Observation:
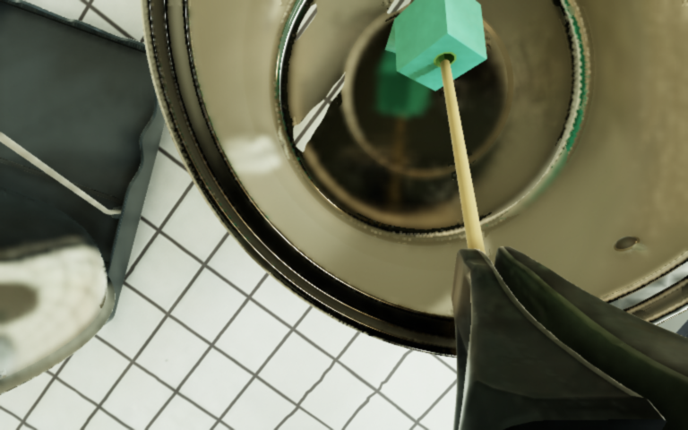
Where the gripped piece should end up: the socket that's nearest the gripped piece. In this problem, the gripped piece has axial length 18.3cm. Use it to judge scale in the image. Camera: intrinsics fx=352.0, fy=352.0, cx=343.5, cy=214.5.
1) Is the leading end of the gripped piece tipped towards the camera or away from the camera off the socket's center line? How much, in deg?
10° away
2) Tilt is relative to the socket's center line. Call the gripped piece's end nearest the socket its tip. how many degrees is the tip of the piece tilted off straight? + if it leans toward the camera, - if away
-10°
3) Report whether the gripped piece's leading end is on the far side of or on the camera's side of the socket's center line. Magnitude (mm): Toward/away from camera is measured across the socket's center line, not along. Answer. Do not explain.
0.2 mm to the camera's side
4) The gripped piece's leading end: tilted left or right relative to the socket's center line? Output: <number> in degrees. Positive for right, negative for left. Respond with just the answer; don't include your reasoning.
-3
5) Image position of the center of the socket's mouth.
[444, 59]
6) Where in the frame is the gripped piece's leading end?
[444, 63]
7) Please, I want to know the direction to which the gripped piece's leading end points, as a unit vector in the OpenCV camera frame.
[0.00, -0.90, 0.43]
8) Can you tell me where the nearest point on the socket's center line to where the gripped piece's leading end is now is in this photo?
[445, 63]
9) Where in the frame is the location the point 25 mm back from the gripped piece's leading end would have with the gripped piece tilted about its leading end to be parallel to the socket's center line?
[448, 112]
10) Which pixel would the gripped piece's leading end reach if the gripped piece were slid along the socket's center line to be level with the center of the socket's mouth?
[444, 59]
